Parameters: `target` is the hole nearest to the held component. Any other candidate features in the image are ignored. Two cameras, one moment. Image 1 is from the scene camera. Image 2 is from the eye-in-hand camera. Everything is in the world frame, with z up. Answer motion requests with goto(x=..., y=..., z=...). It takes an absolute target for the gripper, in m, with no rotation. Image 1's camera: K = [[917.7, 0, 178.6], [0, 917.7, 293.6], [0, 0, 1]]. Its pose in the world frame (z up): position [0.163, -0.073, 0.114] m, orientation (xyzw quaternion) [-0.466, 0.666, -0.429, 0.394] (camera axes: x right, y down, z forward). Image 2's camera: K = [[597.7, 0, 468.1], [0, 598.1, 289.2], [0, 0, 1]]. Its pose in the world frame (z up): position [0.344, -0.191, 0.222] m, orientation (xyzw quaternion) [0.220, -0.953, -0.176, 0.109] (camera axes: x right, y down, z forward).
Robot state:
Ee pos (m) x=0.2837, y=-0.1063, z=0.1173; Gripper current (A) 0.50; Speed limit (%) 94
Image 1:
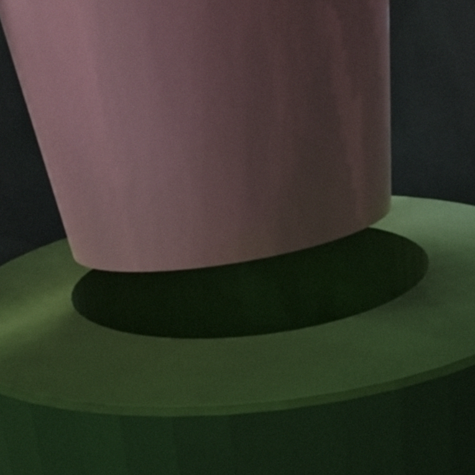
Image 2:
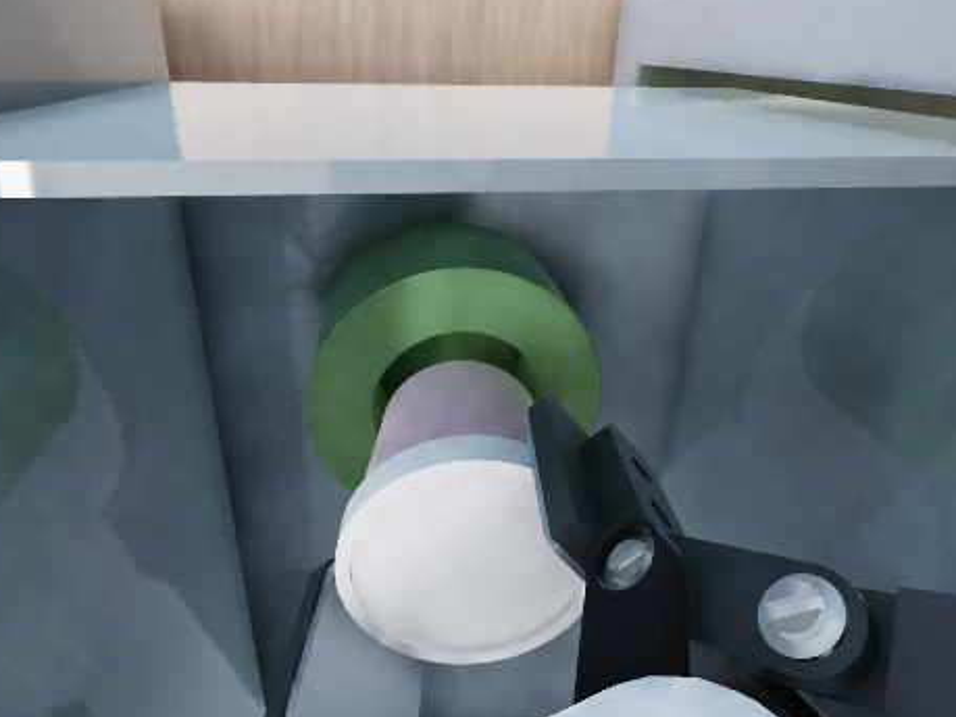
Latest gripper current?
0.50 A

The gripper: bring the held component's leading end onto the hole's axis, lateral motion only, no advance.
goto(x=0.2846, y=-0.1083, z=0.1173)

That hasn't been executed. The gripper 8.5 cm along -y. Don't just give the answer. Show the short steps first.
Now at x=0.2837, y=-0.1063, z=0.1173
Move by x=0.0000, y=-0.0850, z=0.0000
x: 0.2837 + 0.0000 = 0.2837
y: -0.1063 - 0.0850 = -0.1913
z: 0.1173 + 0.0000 = 0.1173
So: goto(x=0.2837, y=-0.1913, z=0.1173)
